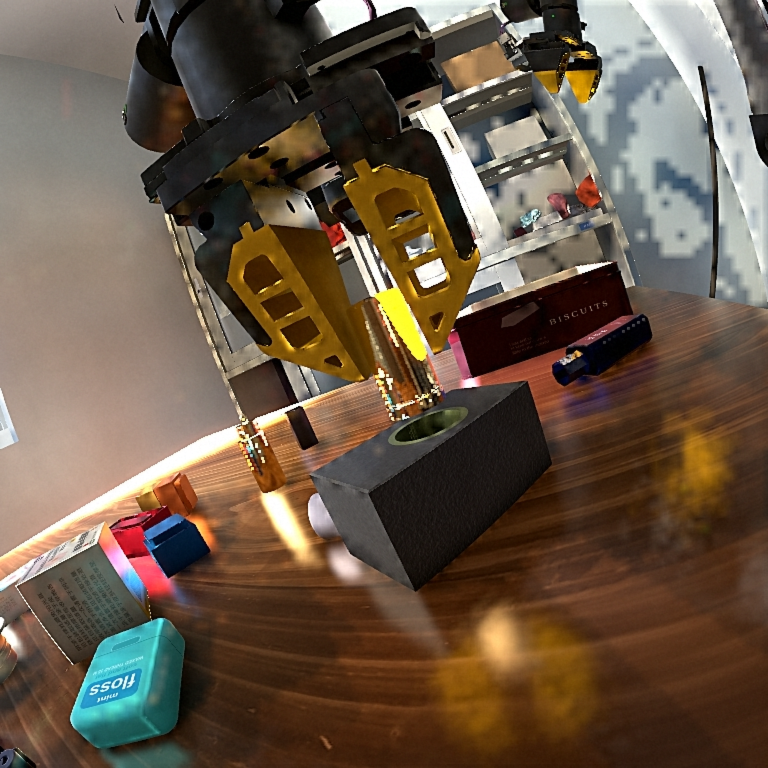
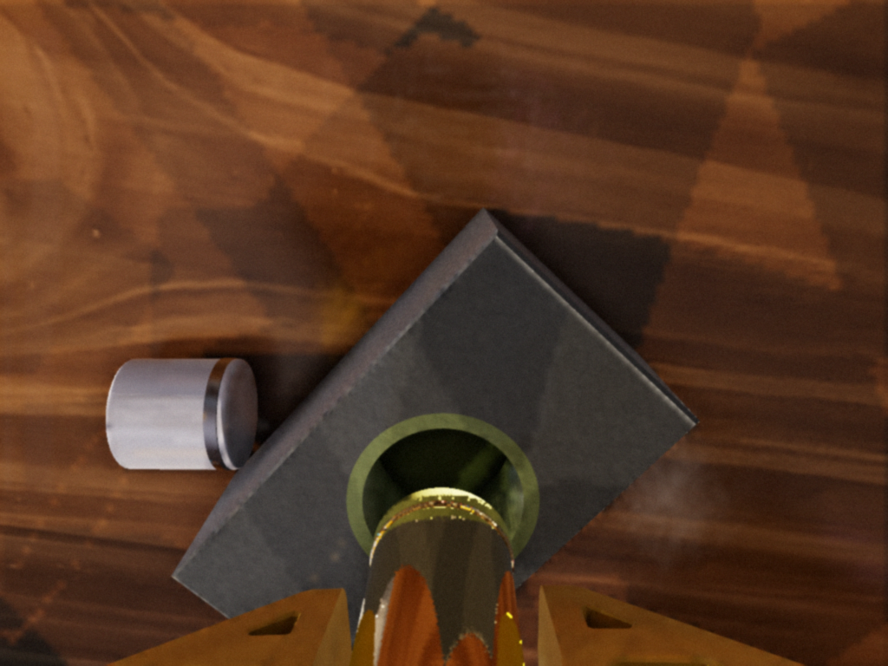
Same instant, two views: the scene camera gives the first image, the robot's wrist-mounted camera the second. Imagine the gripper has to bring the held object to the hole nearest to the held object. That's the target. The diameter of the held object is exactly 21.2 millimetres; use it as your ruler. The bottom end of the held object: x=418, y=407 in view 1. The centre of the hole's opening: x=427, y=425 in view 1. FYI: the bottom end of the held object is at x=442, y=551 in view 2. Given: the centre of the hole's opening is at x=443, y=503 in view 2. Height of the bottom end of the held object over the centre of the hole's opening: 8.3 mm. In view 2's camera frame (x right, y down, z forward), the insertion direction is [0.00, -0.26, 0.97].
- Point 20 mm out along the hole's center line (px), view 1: x=407, y=374
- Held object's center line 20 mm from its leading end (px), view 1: x=396, y=355
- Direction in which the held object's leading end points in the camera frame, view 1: [0.39, 0.91, 0.12]
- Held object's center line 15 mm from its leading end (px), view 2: x=440, y=613
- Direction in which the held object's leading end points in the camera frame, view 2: [0.01, -0.25, 0.97]
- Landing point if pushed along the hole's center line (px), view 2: x=442, y=522
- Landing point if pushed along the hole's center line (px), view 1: x=426, y=428
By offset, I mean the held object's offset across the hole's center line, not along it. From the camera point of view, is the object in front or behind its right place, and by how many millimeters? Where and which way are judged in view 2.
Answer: Behind, 3.5 mm
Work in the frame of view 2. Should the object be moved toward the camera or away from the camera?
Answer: toward the camera
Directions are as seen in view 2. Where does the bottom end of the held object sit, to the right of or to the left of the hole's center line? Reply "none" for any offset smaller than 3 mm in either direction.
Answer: none
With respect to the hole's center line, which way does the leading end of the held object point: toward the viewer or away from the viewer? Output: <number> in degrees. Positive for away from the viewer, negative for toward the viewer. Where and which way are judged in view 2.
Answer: 1
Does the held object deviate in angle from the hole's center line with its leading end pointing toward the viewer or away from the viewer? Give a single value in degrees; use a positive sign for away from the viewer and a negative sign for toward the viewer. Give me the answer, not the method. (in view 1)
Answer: -1
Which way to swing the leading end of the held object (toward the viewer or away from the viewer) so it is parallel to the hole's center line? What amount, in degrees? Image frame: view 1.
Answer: 1 degree away
